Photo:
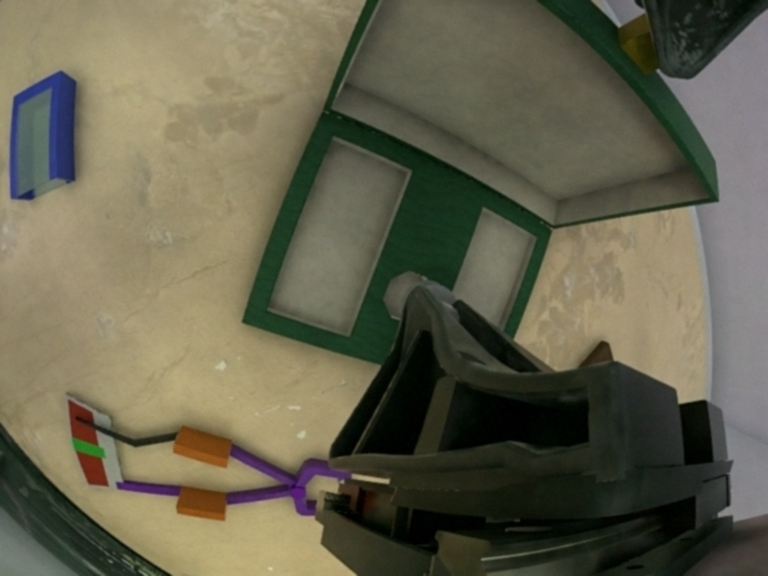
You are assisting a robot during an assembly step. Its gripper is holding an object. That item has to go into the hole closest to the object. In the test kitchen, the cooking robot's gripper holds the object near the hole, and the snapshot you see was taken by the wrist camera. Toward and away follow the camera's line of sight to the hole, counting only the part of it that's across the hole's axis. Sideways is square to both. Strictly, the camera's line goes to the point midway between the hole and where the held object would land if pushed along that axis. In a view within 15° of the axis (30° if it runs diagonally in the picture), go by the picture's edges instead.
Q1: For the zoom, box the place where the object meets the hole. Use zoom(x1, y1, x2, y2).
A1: zoom(340, 220, 470, 350)
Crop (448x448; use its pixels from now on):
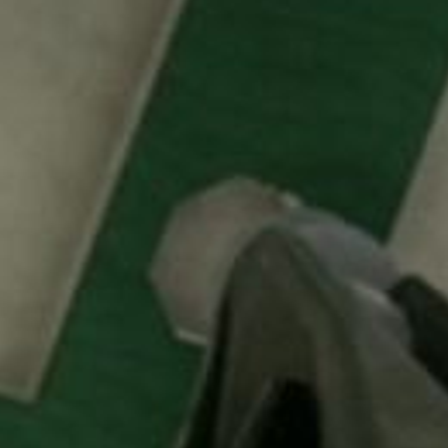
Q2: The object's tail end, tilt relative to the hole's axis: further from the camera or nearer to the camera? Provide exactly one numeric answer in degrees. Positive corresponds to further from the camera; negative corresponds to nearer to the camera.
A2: -2
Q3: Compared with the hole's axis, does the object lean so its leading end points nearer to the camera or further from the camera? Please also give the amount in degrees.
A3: 2° further
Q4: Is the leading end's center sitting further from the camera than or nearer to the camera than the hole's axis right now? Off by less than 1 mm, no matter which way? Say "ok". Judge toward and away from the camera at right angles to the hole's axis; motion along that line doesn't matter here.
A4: nearer
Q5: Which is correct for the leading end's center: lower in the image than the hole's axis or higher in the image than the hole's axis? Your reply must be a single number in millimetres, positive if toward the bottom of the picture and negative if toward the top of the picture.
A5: 0.0
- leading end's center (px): [290, 295]
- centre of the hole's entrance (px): [240, 267]
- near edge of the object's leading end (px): [216, 254]
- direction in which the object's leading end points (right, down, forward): [-0.20, -0.22, 0.96]
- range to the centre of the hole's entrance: 19.8 cm
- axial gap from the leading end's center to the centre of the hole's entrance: 30.8 mm
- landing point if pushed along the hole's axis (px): [221, 257]
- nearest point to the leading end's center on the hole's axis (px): [312, 307]
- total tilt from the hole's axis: 5°
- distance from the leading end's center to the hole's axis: 3.9 mm
